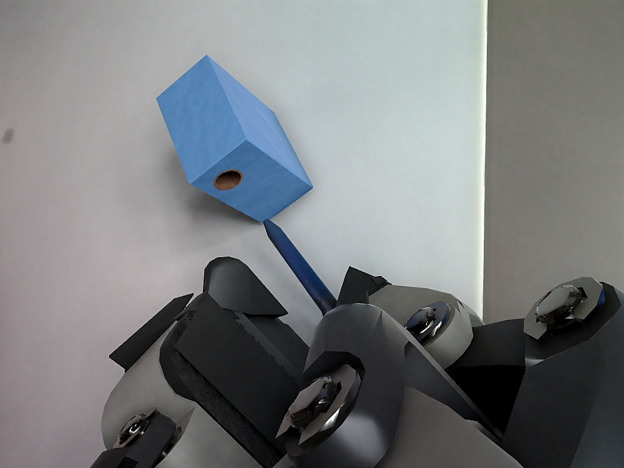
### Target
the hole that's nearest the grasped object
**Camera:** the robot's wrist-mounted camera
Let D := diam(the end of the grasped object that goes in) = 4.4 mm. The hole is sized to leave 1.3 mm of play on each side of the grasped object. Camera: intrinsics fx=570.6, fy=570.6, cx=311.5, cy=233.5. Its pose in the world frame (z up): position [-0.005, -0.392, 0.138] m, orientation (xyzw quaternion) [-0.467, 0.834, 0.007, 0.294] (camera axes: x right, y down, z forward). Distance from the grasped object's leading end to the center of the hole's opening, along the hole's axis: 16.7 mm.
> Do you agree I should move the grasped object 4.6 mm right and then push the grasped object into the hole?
Not yet. That move goes the wrong way. Tilt the grasped object's tail end 11.8 degrees left and 11.0 degrees closer to the camera, pivoting on its leading end. Move the grasped object 4.6 mm left. Then slide it straight in.

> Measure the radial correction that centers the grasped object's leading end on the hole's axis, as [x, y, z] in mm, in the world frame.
[0.0, 4.3, 1.5]

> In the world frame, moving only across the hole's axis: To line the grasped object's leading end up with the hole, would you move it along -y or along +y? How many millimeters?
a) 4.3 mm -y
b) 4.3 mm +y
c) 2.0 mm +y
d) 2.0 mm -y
b

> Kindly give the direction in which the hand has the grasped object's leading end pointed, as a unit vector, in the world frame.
[0.96, 0.11, 0.25]

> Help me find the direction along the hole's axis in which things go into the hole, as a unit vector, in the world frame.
[1.00, 0.00, 0.00]

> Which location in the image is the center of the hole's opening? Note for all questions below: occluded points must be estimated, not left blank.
x=228, y=180

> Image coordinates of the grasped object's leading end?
x=265, y=220

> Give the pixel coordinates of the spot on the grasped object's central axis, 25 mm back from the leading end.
x=324, y=299

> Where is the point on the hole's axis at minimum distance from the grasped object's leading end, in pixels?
x=249, y=228

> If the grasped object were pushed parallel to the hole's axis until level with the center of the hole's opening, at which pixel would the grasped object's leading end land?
x=243, y=172
